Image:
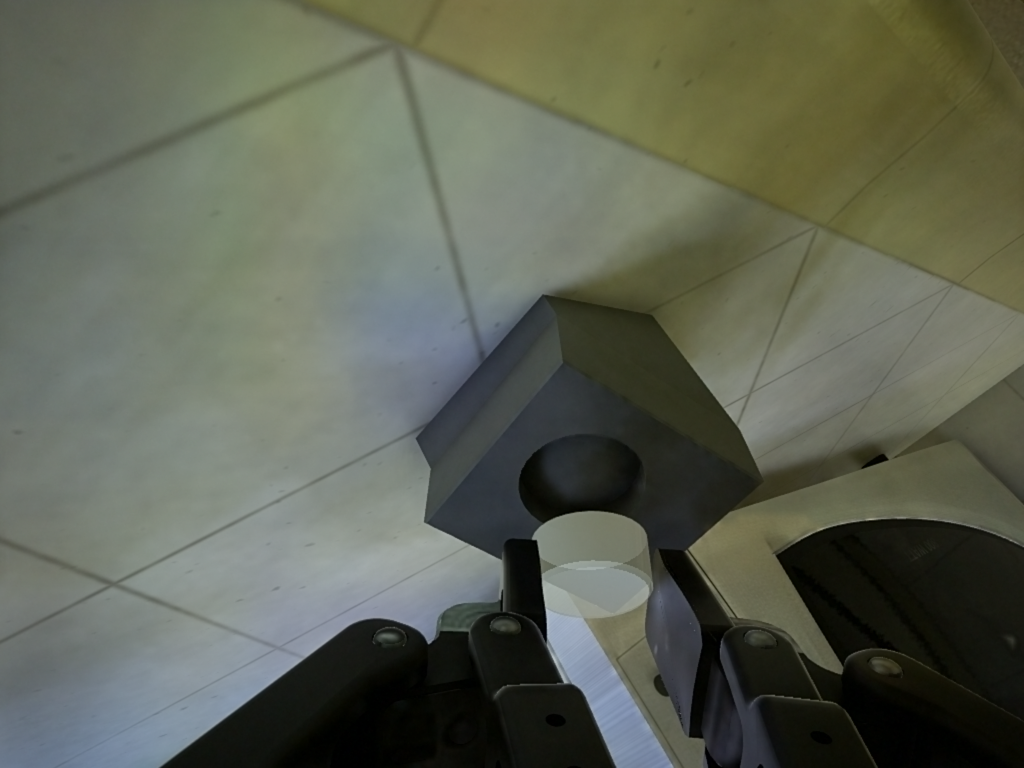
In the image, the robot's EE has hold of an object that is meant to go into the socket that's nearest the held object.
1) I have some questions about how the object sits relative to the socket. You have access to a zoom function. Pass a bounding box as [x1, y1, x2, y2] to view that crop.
[440, 360, 700, 620]
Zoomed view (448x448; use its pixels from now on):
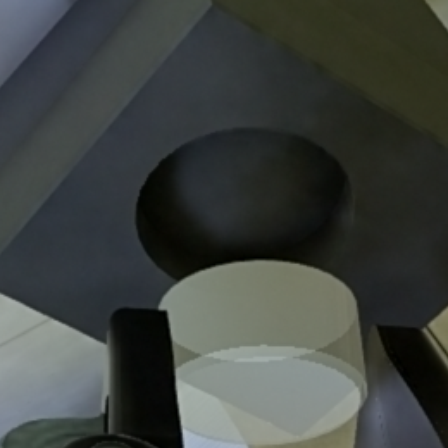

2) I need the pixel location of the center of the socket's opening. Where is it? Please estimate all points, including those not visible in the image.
[244, 215]

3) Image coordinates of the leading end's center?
[256, 314]

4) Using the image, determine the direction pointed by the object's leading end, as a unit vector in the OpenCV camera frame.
[0.01, -0.74, 0.67]

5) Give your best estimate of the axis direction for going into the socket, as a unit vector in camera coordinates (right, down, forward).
[-0.01, -0.54, 0.84]

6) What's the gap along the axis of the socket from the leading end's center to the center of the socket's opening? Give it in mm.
7.7 mm

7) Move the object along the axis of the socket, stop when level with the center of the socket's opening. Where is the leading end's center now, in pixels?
[251, 274]

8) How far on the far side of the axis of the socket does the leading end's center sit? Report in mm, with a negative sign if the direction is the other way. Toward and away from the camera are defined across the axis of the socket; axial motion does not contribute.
11.1

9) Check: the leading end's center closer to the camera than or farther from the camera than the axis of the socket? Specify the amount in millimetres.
farther, 11.1 mm

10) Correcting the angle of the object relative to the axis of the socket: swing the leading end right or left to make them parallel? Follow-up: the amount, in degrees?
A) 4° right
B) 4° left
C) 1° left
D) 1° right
B

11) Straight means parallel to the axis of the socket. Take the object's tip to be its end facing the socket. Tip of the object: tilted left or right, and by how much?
Right by 4°

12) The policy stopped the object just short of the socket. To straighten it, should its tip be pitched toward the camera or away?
Its tip should be pitched away from the camera.

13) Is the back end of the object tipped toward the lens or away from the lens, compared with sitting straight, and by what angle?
Away from the lens, 15°
